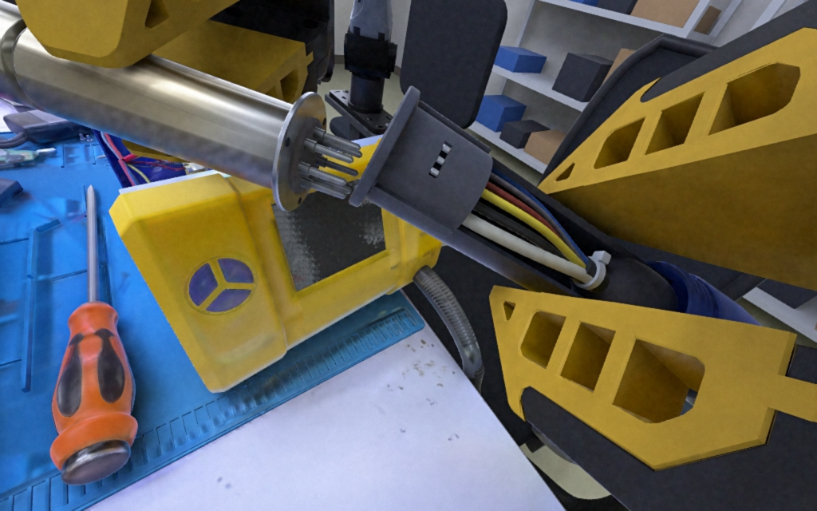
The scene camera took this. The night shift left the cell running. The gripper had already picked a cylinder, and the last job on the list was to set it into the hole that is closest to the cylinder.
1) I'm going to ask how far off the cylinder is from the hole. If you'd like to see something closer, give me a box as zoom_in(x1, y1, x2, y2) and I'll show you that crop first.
zoom_in(130, 0, 490, 360)
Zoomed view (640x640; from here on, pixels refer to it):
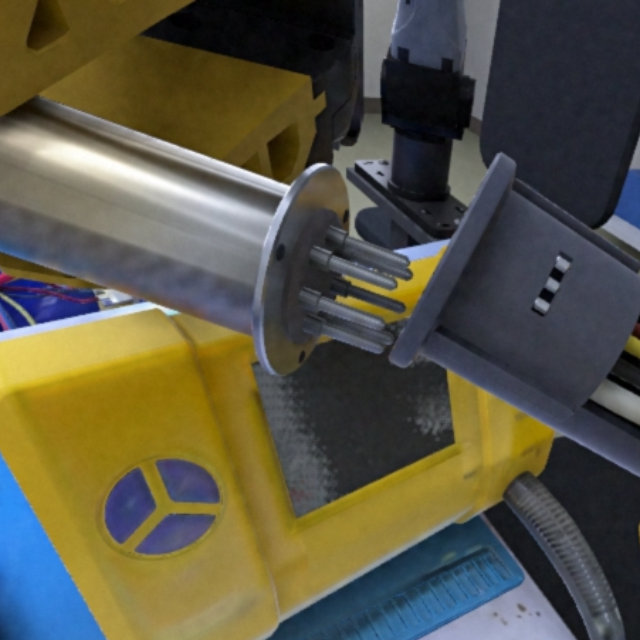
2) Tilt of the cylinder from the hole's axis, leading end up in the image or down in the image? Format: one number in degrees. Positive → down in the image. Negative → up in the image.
-11
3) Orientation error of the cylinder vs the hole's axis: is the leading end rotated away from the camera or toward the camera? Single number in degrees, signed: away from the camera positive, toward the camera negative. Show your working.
If it were straight, the cylinder would be seen about 91° from end-on
It's seen about 100° from end-on
Its rear end leans 100 - 91 = 9° away from the camera, so its leading end points toward the camera
So: -9
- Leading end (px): (398, 307)
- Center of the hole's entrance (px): (440, 260)
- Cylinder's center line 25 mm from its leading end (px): (223, 246)
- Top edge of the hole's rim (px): (480, 185)
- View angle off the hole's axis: 90°
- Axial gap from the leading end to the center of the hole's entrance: 2.0 mm
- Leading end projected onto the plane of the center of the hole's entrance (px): (411, 315)
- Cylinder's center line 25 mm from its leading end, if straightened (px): (223, 207)
